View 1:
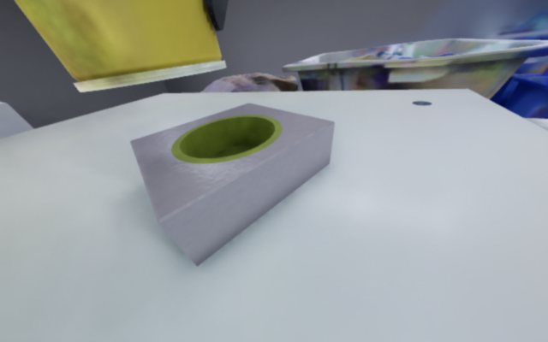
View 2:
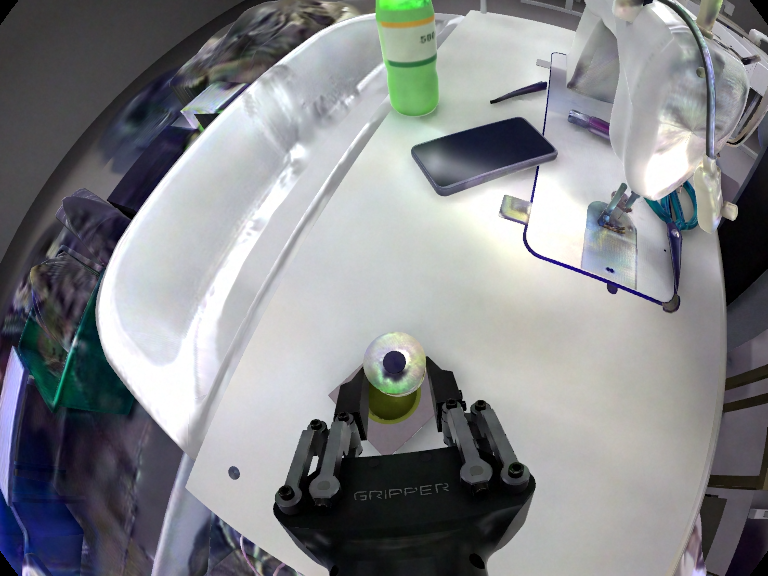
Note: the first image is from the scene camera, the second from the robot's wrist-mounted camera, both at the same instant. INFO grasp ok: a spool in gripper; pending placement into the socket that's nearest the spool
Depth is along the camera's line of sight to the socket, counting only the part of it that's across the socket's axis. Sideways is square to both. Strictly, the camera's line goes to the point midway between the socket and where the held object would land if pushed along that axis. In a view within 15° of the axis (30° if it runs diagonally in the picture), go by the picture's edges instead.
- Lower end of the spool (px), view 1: [163, 77]
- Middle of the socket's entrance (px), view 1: [229, 133]
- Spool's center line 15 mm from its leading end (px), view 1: [131, 7]
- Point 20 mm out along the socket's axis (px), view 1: [214, 83]
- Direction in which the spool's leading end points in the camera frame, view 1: [0.13, 0.80, 0.59]
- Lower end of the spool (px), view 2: [398, 369]
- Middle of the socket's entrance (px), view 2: [388, 392]
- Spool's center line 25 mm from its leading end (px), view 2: [394, 362]
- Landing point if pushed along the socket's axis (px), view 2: [401, 374]
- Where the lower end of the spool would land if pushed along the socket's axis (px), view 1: [196, 149]
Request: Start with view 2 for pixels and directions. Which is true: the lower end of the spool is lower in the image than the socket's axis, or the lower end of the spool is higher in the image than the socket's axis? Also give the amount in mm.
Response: Higher, 13 mm
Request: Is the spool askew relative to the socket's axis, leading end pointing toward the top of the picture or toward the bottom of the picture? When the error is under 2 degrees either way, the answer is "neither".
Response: neither
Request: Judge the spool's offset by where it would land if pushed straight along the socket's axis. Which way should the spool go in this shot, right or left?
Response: It should go left.
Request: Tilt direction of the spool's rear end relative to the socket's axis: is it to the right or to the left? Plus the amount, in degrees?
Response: Right, 1.2 degrees
